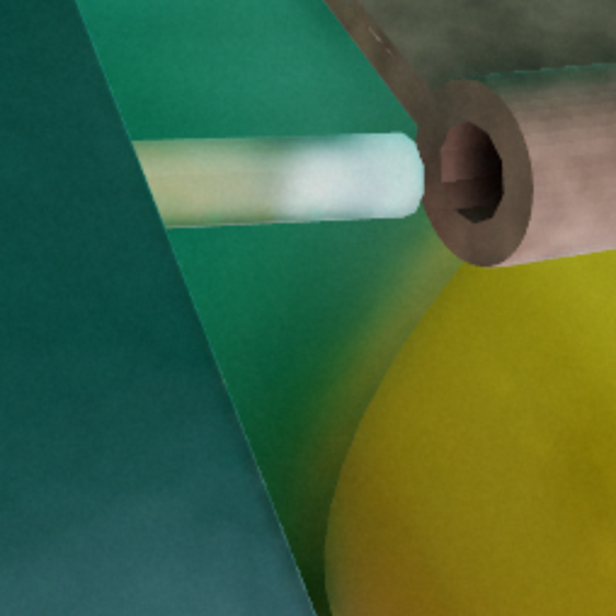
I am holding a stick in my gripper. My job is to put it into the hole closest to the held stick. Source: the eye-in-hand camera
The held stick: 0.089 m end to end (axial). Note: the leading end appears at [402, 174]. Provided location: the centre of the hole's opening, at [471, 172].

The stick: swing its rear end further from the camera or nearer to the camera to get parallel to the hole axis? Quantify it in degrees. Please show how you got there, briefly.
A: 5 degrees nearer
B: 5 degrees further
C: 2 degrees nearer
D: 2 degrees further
If it were straight, the stick would be seen about 55° from end-on
It's seen about 60° from end-on
Its rear end leans 60 - 55 = 5° further from the camera, so its leading end points nearer to the camera
Answer: A
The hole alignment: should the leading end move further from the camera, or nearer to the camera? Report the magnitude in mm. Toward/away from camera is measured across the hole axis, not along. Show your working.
Leading end at [402, 174], hole at [471, 172]
Gap along the axis ≈ 1.6 mm
Pushed straight in, it lands at [422, 172]
Its miss has a component of 48.0 px further from the camera
Scale that way ≈ 9.52 px/mm
Offset = 48.0 / 9.52 = 5.0 mm
Answer: nearer, 5.0 mm
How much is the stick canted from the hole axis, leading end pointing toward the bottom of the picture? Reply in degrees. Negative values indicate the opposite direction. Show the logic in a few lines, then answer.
Leading end at [402, 174]
10 mm back along its center line: [262, 180]
If it were straight, that would be at [270, 191]
The difference has a component of 12.0 px toward the top of the picture
At about 16.36 px/mm, that's 12.0 / 16.36 = 0.7 mm
Its rear end leans asin(0.7 / 10) = 4° that way, so its leading end points toward the bottom of the picture
Answer: +4
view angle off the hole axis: 53 degrees
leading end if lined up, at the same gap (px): [450, 174]
